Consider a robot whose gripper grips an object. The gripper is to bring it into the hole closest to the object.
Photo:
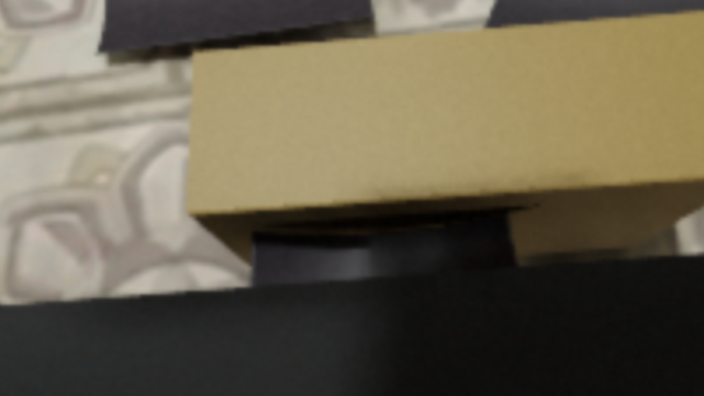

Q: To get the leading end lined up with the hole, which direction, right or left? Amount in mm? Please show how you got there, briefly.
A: Leading end at (379, 228), hole at (398, 221)
Gap along the axis ≈ 1.0 mm
Pushed straight in, it lands at (379, 222)
Its miss has a component of 19.1 px left
Scale that way ≈ 5.17 px/mm
Offset = 19.1 / 5.17 = 3.7 mm
So: right, 3.7 mm
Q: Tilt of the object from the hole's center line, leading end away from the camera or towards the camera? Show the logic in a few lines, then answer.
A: If it were straight, the object would be seen about 76° from end-on
It's seen about 68° from end-on
Its tail end leans 76 - 68 = 8° towards the camera, so its leading end points away from the camera
So: away
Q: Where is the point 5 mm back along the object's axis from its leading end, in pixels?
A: (381, 252)
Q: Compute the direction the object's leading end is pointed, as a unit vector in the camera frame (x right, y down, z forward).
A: [-0.05, -0.86, 0.50]
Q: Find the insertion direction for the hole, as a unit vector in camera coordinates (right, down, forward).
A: [-0.06, -0.92, 0.38]
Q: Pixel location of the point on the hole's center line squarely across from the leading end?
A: (398, 226)
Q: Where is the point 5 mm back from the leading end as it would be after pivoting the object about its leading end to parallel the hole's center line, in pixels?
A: (381, 253)
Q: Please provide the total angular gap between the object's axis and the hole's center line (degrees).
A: 8 degrees
